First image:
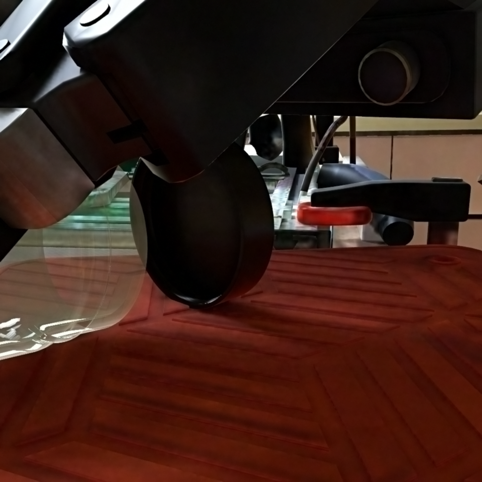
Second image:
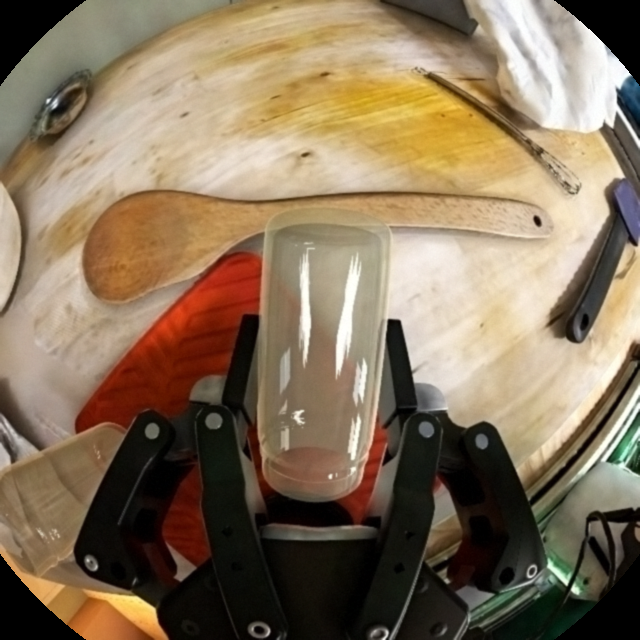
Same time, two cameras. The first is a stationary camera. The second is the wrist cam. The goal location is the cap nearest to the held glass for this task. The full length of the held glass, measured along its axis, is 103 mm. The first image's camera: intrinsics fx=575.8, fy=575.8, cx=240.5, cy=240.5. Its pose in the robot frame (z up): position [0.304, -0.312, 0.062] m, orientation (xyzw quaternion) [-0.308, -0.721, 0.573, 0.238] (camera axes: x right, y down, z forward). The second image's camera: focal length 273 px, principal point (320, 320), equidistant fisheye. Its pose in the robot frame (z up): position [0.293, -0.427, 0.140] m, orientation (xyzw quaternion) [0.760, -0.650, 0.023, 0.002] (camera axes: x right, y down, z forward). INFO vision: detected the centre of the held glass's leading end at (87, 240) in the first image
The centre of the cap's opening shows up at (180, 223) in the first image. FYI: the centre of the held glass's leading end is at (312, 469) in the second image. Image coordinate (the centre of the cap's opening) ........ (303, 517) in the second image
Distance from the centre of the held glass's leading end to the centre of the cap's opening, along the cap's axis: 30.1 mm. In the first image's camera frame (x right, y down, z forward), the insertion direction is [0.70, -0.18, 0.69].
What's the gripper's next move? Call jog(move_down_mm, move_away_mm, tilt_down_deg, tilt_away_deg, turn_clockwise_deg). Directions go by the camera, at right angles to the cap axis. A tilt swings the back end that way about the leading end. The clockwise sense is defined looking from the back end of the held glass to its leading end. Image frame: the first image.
jog(0.5, 0.1, 6, 7, 0)

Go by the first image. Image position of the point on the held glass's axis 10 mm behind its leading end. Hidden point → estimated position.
(52, 243)

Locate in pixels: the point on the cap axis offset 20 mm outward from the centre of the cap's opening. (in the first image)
(121, 235)

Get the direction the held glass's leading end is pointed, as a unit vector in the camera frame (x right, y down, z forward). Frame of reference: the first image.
[0.62, -0.06, 0.78]

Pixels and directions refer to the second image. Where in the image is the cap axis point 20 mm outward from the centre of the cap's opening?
(309, 486)

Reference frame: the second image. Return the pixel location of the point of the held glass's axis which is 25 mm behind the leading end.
(316, 421)

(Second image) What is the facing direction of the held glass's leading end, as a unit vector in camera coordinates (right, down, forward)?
[-0.07, 0.99, 0.10]

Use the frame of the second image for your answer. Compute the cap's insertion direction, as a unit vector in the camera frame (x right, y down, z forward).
[-0.16, 0.99, -0.04]

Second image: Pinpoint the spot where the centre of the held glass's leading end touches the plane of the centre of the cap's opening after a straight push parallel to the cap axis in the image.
(303, 518)

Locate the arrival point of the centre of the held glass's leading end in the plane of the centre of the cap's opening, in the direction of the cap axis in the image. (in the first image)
(180, 221)

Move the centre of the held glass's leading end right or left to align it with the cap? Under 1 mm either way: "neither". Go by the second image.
neither
